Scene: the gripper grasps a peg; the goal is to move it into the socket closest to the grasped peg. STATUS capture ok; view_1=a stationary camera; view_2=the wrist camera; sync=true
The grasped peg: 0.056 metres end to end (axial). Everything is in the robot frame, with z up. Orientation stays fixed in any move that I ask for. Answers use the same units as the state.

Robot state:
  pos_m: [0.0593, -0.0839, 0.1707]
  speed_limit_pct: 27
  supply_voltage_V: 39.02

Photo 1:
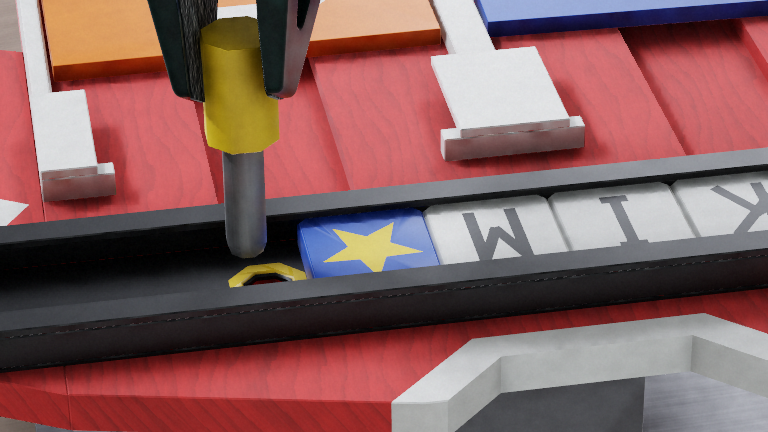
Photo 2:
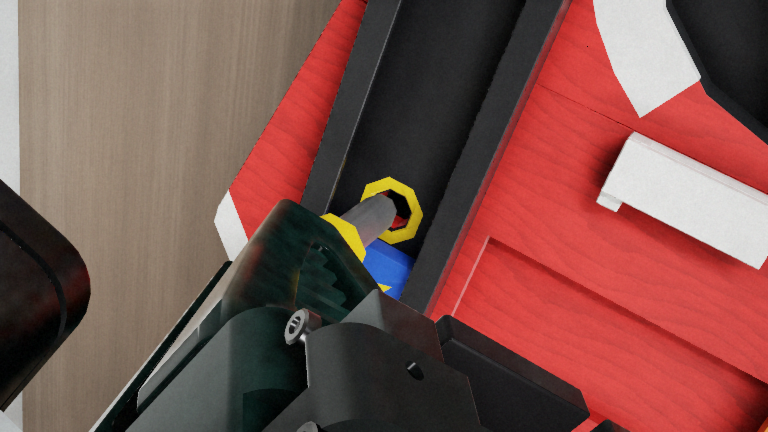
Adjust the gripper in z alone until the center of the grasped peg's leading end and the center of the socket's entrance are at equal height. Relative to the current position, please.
[0.0000, 0.0000, -0.0097]

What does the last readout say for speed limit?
27%
